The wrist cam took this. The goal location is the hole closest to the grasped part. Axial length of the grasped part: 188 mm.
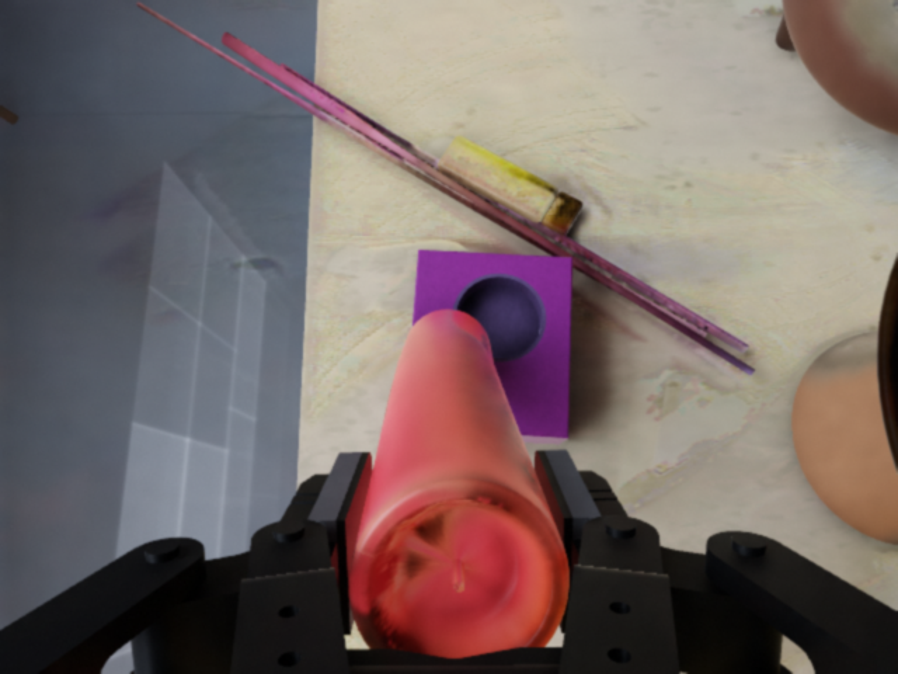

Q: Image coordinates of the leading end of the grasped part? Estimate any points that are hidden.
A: [447, 350]
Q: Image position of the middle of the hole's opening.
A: [499, 317]
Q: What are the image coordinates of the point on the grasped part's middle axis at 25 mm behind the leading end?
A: [448, 363]
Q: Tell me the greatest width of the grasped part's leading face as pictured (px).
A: 86
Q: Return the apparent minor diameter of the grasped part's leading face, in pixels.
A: 82
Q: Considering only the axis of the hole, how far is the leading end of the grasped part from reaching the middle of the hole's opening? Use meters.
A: 0.0085 m
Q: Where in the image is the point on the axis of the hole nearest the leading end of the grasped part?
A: [500, 312]
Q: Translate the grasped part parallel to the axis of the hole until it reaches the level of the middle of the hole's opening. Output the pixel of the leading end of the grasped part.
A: [448, 354]
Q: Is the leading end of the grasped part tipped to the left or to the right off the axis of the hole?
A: Left
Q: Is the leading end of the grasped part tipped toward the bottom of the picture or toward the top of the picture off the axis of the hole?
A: Up
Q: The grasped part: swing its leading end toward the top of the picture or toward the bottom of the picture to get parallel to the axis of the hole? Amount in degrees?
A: 24 degrees down
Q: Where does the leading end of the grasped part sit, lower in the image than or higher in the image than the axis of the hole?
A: Lower
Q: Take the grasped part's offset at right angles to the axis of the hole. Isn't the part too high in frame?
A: No
